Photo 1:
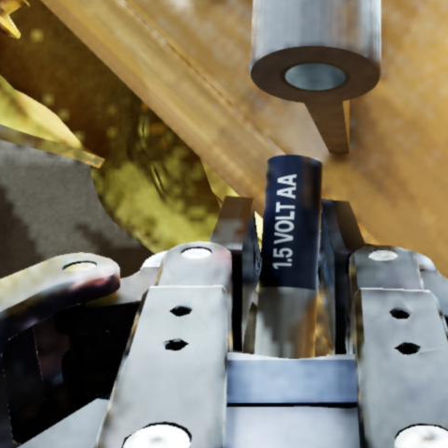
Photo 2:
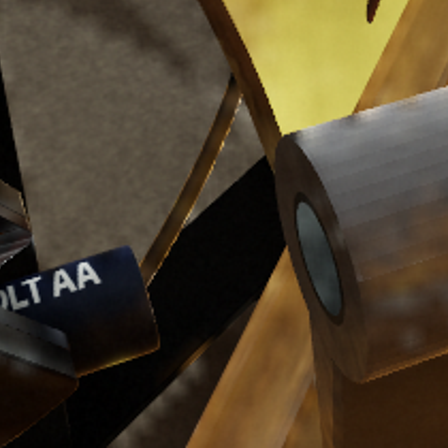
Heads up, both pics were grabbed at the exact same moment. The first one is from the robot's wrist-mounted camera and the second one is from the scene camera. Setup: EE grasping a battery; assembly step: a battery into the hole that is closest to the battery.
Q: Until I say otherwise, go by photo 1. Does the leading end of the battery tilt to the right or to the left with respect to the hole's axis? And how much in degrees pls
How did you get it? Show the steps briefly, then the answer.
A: Leading end at (294, 161)
30 mm back along its center line: (288, 280)
If it were straight, that would be at (291, 280)
The difference has a component of 3.0 px to the left
At about 4.17 px/mm, that's 3.0 / 4.17 = 0.7 mm
Its back end leans asin(0.7 / 30) = 1° that way, so its leading end points to the right
=> right, 1 deg
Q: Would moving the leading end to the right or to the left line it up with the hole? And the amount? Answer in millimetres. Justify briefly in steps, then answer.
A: Leading end at (294, 161), hole at (315, 77)
Gap along the axis ≈ 22.0 mm
Pushed straight in, it lands at (297, 81)
Its miss has a component of 17.7 px to the left
Scale that way ≈ 3.87 px/mm
Offset = 17.7 / 3.87 = 4.6 mm
=> right, 4.6 mm
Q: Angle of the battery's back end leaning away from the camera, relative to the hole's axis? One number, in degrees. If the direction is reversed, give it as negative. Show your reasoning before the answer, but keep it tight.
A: If it were straight, the battery would be seen about 71° from end-on
It's seen about 74° from end-on
Its back end leans 74 - 71 = 3° further from the camera, so its leading end points nearer to the camera
=> 3
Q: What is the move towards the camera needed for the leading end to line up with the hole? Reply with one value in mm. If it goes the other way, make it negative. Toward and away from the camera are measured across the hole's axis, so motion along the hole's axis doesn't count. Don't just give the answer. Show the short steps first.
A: Photo 1: leading end at (294, 161), hole at (315, 77)
Photo 2: leading end at (146, 295), hole at (318, 258)
Let g be the gap along the axis, d the offset away from photo 1's camera, and s the offset to the right in photo 1
s ≈ -4.6 mm
In photo 1 it looks 21.0 mm out along the axis: 0.9 g + 0.44 d + 0.01 s = 21.0
In photo 2 it looks -2.3 mm across the axis (down is positive): 0.54 d + 0.84 s = -2.3
Solving: g = 22.0 mm, d = 2.9 mm
=> 2.9
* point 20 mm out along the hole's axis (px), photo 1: (313, 150)
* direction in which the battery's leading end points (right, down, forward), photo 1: [0.05, -0.97, 0.23]
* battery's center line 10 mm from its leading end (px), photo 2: (70, 320)
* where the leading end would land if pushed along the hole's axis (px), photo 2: (305, 244)
